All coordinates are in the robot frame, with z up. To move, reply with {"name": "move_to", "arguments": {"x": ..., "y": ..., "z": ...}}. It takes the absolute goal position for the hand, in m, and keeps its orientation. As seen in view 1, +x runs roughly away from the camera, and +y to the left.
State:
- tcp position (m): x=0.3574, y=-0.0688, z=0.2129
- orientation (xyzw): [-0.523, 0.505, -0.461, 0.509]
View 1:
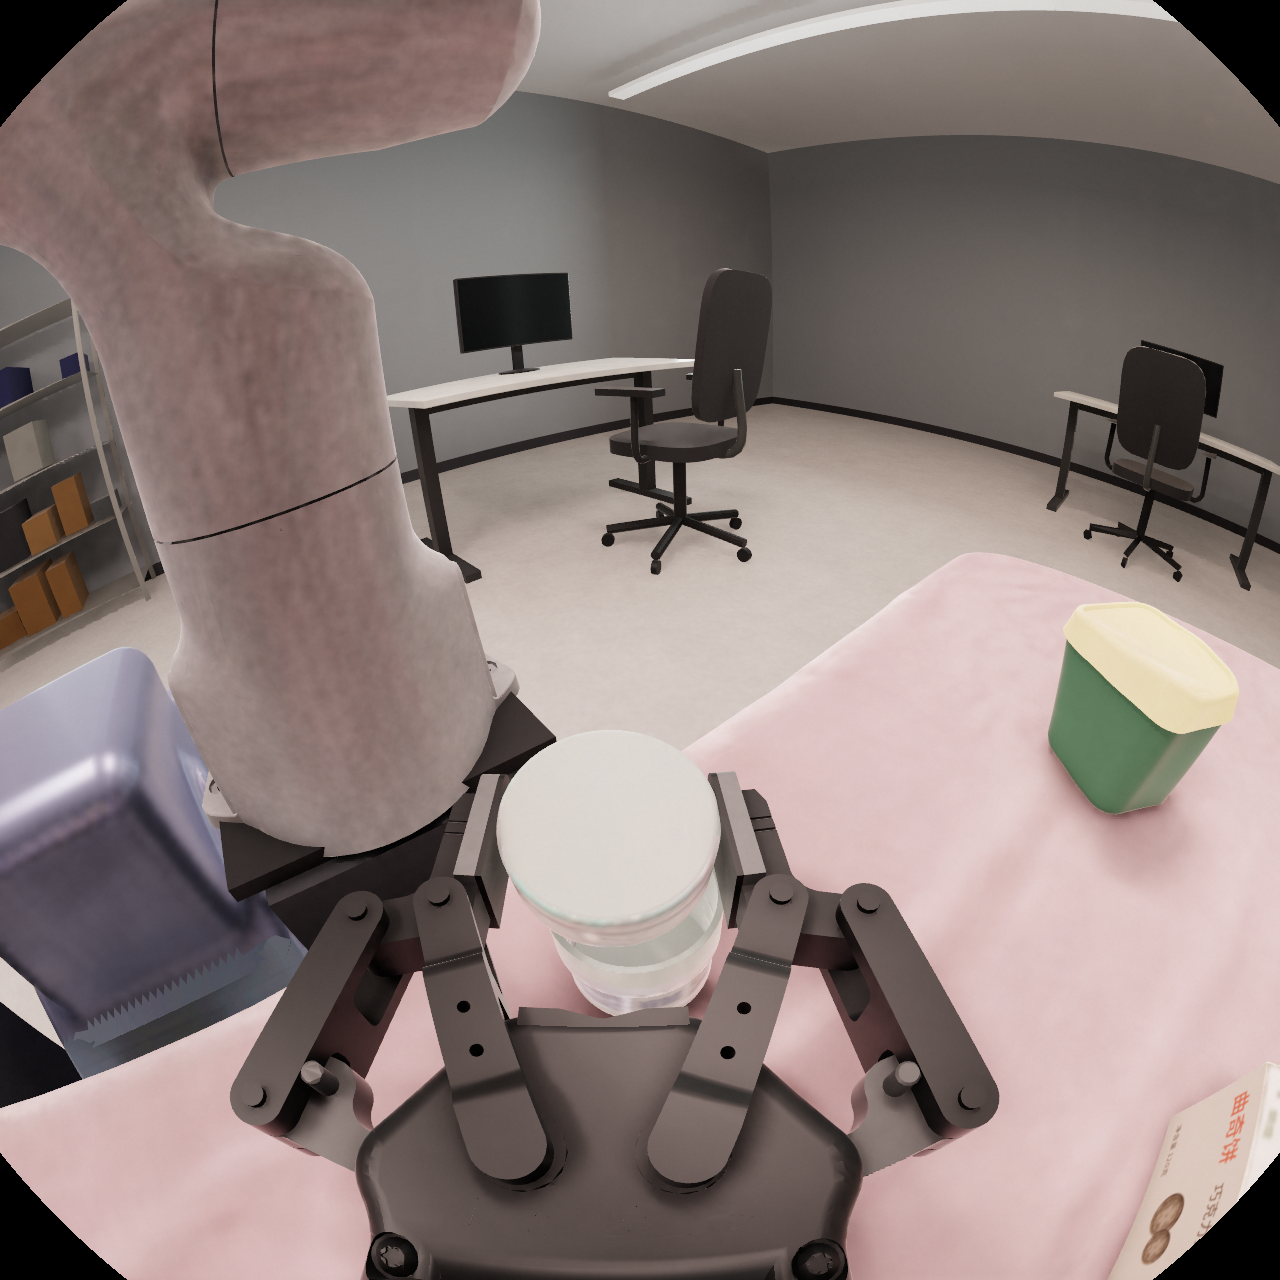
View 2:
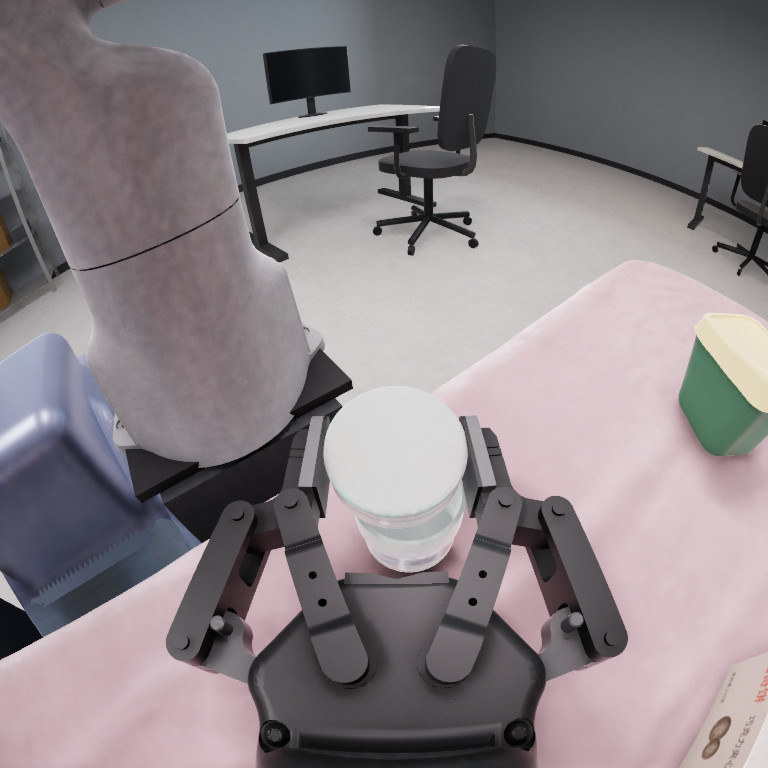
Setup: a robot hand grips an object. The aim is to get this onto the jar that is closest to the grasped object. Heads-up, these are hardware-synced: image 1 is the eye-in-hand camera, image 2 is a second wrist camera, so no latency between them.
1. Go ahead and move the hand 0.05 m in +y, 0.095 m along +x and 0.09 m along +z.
{"name": "move_to", "arguments": {"x": 0.4524, "y": -0.0188, "z": 0.3029}}
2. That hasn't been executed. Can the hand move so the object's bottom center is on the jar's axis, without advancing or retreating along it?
{"name": "move_to", "arguments": {"x": 0.3514, "y": -0.0745, "z": 0.2129}}
